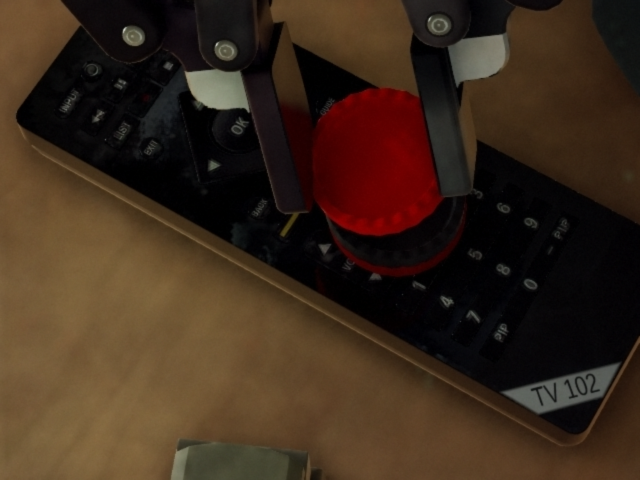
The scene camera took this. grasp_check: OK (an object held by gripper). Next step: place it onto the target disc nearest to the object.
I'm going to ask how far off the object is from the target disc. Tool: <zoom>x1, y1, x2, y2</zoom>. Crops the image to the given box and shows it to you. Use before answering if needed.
<zoom>260, 50, 610, 400</zoom>
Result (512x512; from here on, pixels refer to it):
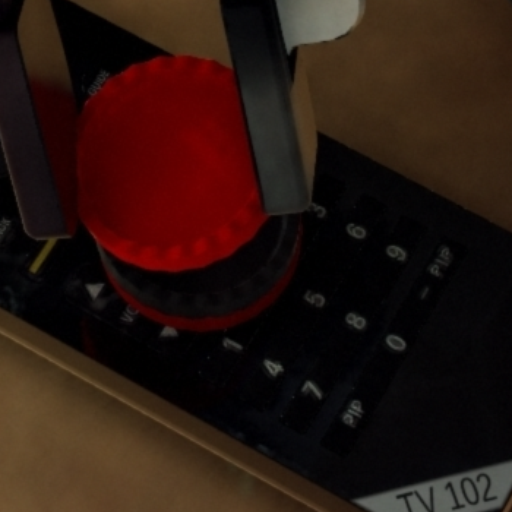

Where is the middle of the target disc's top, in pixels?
(197, 210)

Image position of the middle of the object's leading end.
(178, 170)

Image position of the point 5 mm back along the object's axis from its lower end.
(171, 158)

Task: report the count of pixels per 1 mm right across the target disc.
6.3

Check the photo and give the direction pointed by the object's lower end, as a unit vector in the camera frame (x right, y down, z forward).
[0.24, 0.30, 0.92]

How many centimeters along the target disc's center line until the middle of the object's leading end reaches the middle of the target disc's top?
1.7 cm

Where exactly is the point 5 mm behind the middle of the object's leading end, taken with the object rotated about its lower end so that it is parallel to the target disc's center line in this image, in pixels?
(179, 156)

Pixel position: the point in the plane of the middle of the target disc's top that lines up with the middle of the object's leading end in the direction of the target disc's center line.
(177, 215)

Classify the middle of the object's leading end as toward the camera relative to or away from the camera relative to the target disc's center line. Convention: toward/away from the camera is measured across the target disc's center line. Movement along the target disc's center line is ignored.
toward

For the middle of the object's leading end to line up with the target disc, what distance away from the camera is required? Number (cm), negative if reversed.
+0.1

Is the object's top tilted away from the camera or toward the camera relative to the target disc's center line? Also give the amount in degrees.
toward, 5°

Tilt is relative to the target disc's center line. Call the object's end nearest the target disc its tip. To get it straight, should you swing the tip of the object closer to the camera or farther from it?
closer

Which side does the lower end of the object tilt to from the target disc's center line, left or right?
right

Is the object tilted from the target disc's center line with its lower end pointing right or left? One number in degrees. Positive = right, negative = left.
+12

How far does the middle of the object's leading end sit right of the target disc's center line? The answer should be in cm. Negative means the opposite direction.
-0.3
